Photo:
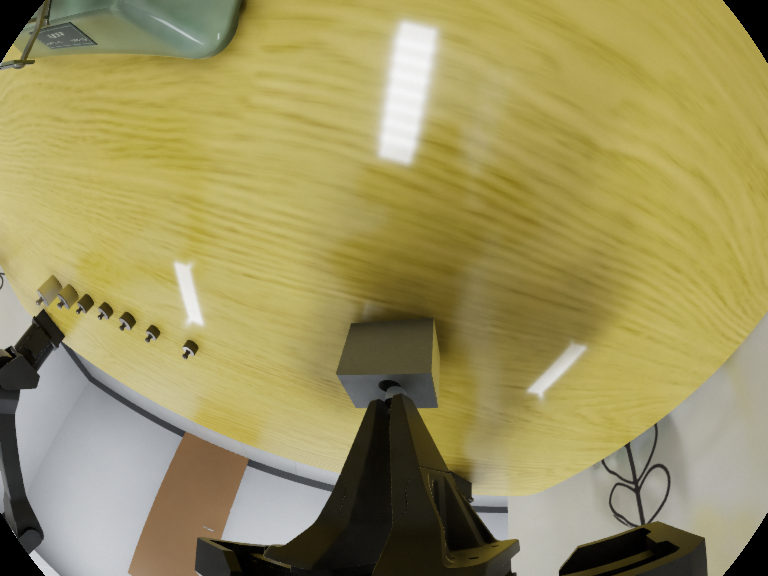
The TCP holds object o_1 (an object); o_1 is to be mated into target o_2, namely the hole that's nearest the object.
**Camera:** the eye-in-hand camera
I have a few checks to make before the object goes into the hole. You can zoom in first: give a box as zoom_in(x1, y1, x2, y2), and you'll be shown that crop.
zoom_in(340, 330, 440, 430)
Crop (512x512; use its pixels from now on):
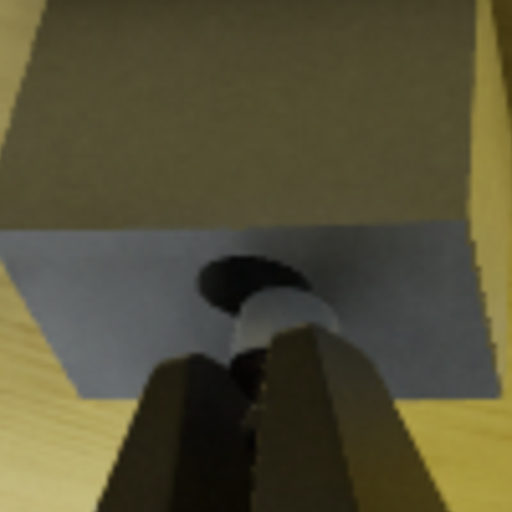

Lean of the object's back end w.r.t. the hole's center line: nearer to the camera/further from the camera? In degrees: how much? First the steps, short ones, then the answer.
If it were straight, the object would be seen about 58° from end-on
It's seen about 50° from end-on
Its back end leans 58 - 50 = 8° nearer to the camera, so its leading end points further from the camera
=> 8 degrees nearer

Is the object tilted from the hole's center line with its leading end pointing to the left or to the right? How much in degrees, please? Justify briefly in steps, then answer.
Leading end at [290, 317]
10 mm back along its center line: [271, 407]
If it were straight, that would be at [276, 417]
The difference has a component of 5.7 px to the left
At about 12.2 px/mm, that's 5.7 / 12.2 = 0.5 mm
Its back end leans asin(0.5 / 10) = 3° that way, so its leading end points to the right
=> 3 degrees right
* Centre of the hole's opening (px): [254, 289]
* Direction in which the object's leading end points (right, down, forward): [0.18, -0.50, 0.85]
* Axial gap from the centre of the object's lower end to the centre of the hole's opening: 1.9 mm
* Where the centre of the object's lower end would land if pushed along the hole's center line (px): [292, 298]
